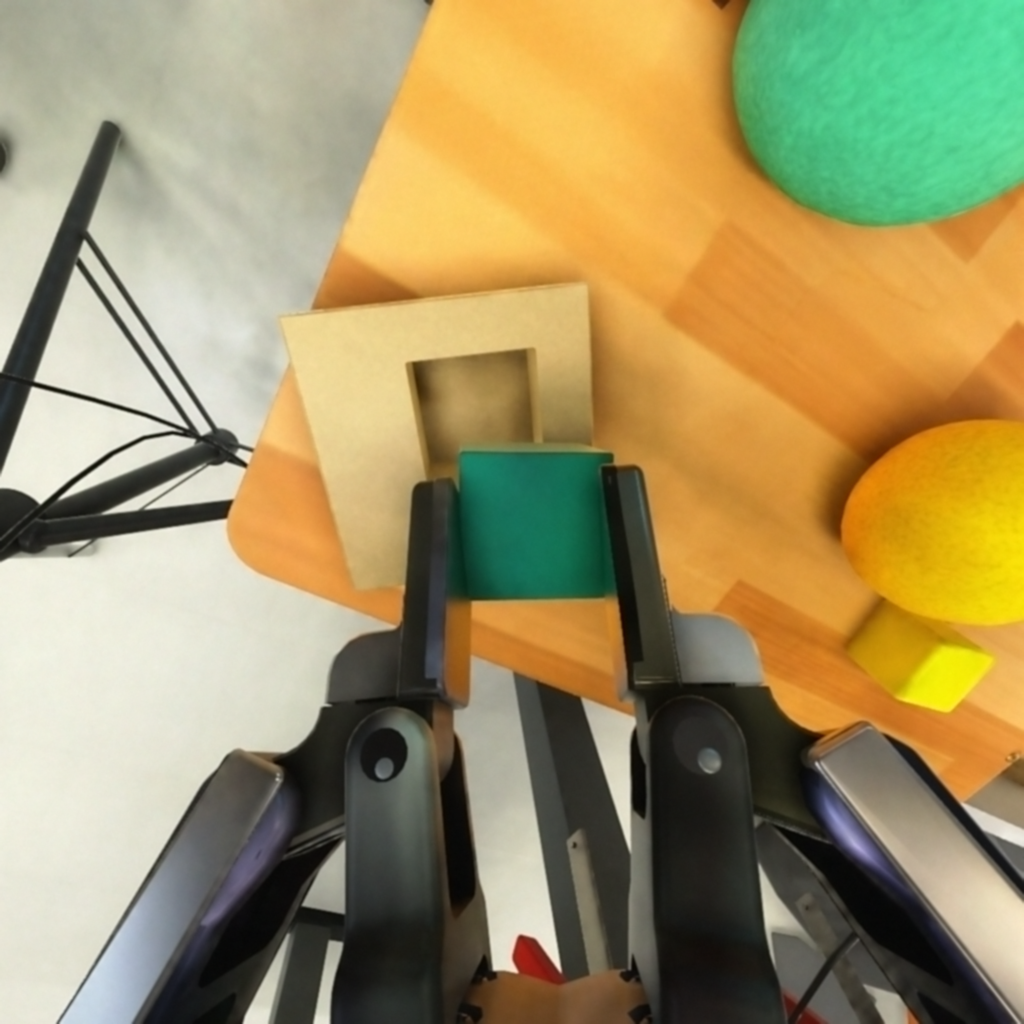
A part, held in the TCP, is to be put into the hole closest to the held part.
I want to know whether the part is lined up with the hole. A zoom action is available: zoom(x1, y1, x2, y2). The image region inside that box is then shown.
zoom(250, 250, 670, 670)
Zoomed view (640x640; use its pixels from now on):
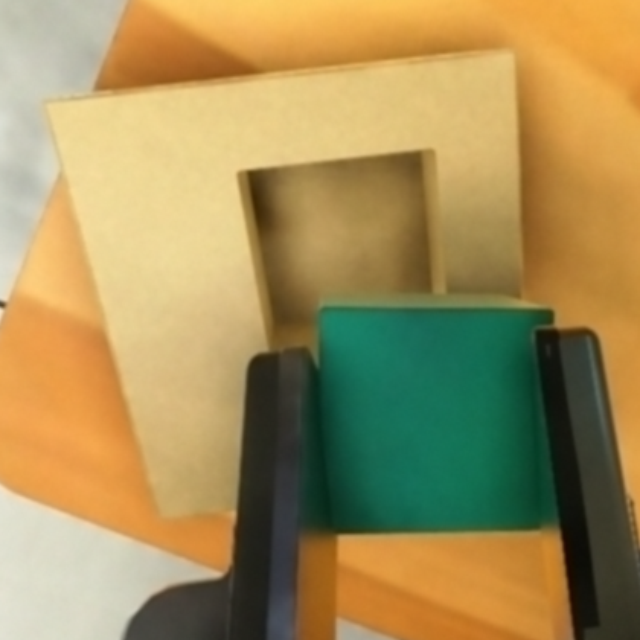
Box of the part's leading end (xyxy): [320, 292, 502, 470]
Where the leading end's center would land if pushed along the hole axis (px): (402, 357)
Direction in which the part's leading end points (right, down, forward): [-0.09, -0.20, 0.98]

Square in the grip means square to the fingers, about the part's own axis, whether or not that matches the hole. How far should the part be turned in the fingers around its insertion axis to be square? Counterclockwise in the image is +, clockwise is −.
6°

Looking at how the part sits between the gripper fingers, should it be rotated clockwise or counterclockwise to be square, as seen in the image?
Counterclockwise
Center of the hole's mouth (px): (348, 257)
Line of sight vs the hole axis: 14°

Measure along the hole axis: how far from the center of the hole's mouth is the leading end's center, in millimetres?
Unclear when looking along the axis: roughly 3 to 17 mm. A side view would settle it.

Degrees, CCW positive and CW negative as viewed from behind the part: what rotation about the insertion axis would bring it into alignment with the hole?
8°
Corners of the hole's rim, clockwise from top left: (235, 170), (435, 147), (449, 334), (269, 358)

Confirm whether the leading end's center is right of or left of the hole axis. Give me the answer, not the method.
Right

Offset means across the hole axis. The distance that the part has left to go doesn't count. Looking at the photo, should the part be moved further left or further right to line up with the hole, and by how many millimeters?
Further left, 4.3 mm
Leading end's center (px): (411, 383)

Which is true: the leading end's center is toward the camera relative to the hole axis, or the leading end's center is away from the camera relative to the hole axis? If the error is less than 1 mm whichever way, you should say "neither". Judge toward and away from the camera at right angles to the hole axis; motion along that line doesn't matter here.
Away

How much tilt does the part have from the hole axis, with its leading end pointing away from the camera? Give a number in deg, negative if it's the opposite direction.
13

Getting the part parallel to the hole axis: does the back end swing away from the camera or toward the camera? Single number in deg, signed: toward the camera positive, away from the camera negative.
-13
